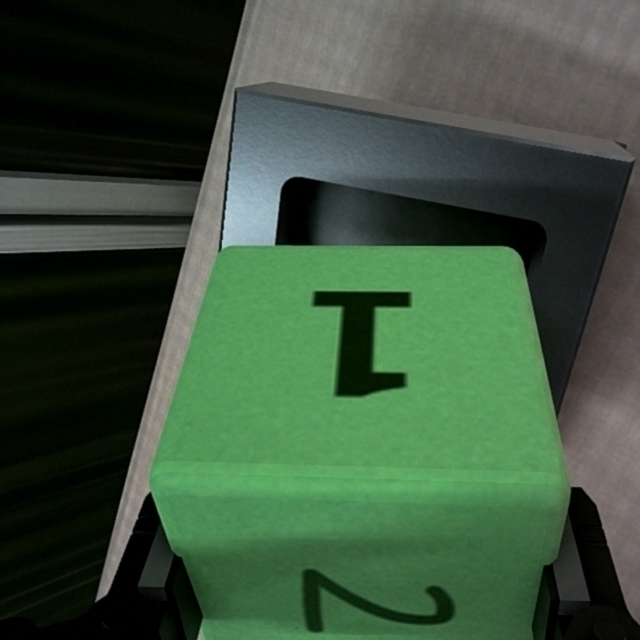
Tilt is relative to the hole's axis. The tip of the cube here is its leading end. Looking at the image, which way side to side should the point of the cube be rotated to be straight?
Right

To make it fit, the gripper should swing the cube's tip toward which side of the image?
Right

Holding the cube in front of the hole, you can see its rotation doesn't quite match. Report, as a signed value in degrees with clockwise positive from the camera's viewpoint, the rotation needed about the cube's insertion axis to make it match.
+8.5 degrees

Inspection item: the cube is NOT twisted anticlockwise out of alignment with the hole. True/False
False

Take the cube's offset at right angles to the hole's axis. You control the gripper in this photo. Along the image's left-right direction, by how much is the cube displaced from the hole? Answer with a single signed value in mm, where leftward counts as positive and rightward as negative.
+3.1 mm

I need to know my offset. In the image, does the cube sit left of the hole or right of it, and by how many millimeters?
Left of it, 3.1 mm

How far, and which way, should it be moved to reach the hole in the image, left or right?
3.1 mm right

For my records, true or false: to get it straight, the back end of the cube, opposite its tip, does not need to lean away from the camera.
True

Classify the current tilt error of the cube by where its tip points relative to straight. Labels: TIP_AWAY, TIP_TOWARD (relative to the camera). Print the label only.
TIP_TOWARD

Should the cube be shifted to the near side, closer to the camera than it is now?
Yes
